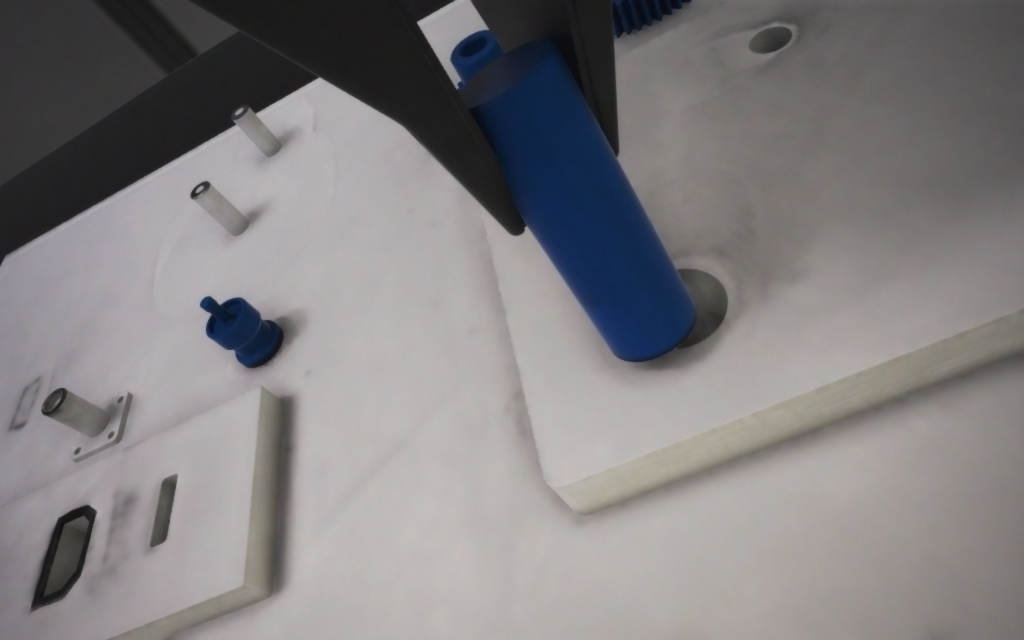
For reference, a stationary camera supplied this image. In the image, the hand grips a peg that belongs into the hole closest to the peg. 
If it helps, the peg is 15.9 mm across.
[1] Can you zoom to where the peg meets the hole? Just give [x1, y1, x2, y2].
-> [300, 40, 900, 640]
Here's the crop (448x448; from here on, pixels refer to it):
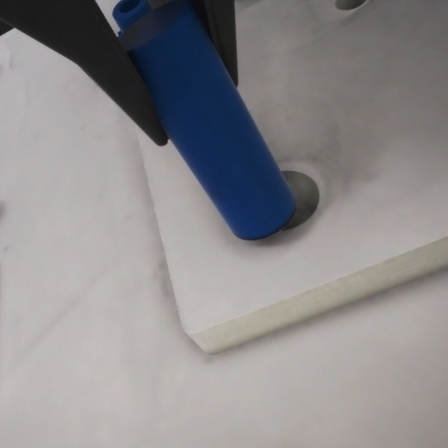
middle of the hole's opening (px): (281, 199)
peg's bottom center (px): (263, 214)
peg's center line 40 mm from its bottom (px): (175, 68)
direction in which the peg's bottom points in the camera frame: [0.51, 0.67, 0.53]
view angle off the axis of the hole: 38 degrees
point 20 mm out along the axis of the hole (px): (258, 144)
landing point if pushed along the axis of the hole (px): (267, 224)

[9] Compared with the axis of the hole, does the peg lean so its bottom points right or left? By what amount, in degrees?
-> right, 5 degrees

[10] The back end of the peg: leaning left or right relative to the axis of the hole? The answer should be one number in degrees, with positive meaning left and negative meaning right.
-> 5

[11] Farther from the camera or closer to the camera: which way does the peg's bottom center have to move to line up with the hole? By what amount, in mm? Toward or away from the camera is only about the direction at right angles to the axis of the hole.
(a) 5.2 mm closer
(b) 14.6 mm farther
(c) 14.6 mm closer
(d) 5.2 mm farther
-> d

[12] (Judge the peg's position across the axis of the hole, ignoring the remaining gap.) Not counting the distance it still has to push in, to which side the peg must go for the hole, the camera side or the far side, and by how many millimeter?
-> To the far side, 5.2 mm.

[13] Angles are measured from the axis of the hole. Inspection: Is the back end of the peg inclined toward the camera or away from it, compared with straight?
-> The back end is inclined 13° away from the camera.

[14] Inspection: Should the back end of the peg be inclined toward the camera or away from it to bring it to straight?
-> The back end should be inclined 13° toward the camera.
